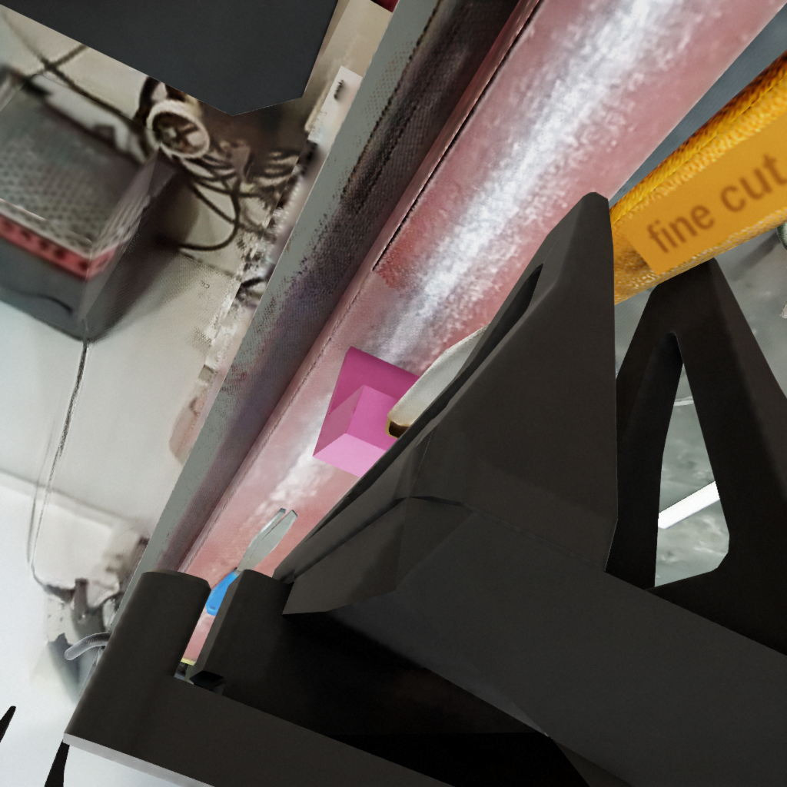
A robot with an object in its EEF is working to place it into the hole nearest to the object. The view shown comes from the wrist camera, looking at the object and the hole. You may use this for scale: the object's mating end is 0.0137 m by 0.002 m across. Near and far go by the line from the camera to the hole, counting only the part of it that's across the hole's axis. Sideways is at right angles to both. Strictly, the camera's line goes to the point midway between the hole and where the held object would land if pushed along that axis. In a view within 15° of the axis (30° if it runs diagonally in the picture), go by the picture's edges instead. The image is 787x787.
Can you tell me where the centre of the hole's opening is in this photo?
(417, 433)

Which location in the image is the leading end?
(396, 421)

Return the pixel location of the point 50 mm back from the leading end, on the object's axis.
(453, 381)

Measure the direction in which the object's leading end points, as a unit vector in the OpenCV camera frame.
[-0.30, 0.24, 0.92]

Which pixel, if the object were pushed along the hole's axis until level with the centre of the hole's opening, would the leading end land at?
(394, 422)

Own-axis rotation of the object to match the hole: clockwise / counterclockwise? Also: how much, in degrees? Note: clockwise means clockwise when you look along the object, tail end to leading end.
Counterclockwise, 0.4 degrees

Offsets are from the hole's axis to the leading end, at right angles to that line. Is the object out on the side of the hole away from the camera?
No

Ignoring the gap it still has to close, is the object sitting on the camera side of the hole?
Yes

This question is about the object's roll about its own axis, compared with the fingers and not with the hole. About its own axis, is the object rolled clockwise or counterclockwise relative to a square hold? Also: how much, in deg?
Counterclockwise, 1.2 degrees

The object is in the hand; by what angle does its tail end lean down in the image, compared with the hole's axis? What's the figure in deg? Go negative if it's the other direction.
-1.1

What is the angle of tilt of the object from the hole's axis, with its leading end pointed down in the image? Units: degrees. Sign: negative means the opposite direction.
1.1
